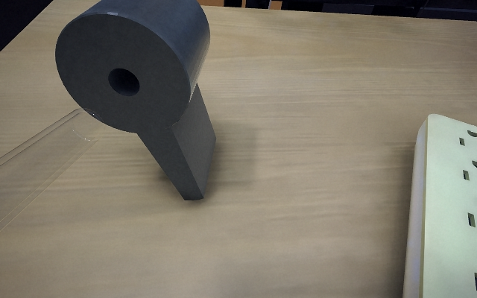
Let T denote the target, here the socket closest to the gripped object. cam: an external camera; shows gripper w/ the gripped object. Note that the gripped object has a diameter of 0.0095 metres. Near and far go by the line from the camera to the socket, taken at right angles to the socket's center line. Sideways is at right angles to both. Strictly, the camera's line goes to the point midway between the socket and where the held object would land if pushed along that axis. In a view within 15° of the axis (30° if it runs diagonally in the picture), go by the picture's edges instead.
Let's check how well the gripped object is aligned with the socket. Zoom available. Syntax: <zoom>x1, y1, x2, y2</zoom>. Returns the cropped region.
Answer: <zoom>0, 0, 270, 270</zoom>
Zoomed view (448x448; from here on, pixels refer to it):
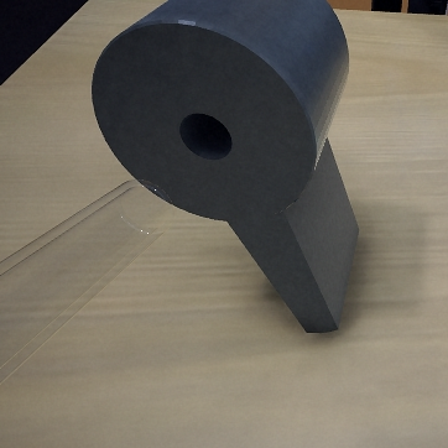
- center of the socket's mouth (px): (206,137)
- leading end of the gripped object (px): (145,206)
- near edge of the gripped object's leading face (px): (161,187)
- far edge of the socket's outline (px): (194,153)
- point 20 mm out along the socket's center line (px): (164,193)
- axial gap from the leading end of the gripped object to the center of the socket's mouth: 28.4 mm
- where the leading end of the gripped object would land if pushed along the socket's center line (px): (210,121)
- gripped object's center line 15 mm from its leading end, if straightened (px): (95,273)

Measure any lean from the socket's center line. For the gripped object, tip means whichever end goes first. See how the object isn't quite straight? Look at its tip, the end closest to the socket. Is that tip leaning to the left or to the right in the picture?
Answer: Right

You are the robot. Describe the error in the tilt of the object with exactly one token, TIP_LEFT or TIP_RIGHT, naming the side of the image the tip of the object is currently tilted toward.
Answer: TIP_RIGHT

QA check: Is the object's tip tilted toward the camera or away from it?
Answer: The tip is tilted 11° away from the camera.

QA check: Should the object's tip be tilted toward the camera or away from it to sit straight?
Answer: The tip should be tilted 11° toward the camera.

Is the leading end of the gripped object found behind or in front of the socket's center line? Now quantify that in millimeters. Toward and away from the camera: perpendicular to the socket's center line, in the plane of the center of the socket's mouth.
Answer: 4.0 mm in front

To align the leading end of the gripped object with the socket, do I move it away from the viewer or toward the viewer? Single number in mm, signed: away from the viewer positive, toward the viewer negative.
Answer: 4.0
